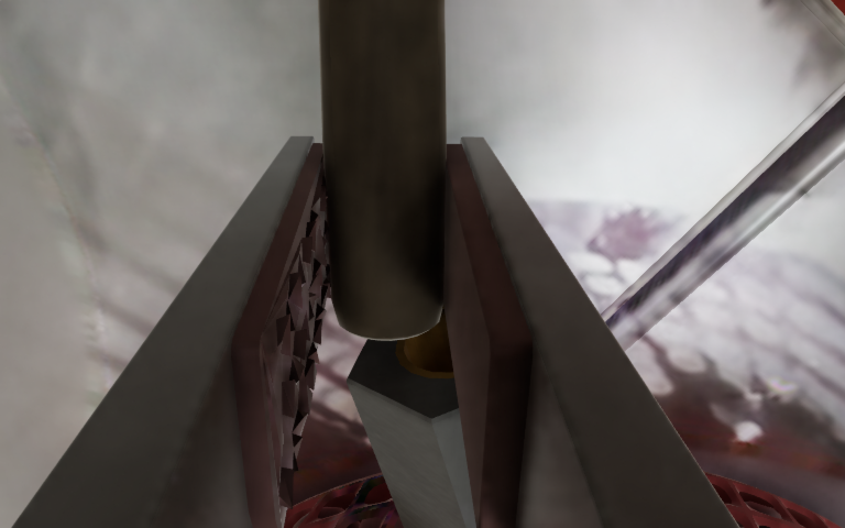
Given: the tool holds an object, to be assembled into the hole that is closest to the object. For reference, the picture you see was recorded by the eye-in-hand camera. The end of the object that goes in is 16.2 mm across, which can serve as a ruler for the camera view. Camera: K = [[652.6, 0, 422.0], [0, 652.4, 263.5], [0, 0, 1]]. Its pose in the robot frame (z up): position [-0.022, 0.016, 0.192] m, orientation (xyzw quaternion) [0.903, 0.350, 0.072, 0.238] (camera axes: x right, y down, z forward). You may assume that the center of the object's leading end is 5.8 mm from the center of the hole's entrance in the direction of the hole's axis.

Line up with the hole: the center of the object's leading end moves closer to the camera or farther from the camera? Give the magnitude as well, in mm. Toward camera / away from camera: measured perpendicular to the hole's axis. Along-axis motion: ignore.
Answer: 0.7 mm farther
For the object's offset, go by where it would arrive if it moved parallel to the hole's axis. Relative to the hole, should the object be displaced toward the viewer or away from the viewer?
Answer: Away from the viewer
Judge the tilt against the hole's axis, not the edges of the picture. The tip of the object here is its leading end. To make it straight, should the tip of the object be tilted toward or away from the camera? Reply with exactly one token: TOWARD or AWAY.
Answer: AWAY
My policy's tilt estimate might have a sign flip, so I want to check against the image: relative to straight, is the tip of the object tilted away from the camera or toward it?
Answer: The tip is tilted toward the camera.
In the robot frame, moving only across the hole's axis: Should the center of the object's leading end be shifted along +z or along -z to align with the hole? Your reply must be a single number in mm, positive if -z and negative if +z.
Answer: 2.6
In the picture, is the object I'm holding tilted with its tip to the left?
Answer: Yes
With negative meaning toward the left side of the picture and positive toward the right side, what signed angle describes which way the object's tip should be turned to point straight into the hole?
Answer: +16°
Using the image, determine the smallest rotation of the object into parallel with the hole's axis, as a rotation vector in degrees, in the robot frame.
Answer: [7, 11, 13]
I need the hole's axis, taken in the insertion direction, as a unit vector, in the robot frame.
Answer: [0.83, -0.55, 0.00]
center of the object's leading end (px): (389, 324)
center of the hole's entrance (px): (459, 335)
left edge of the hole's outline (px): (404, 352)
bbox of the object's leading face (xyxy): [336, 307, 440, 344]
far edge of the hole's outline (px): (448, 307)
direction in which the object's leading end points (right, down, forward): [0.01, 0.96, 0.27]
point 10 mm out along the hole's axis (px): (443, 278)
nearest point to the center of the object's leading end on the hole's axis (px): (450, 302)
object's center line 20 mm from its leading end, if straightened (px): (346, 198)
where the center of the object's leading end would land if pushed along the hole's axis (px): (399, 356)
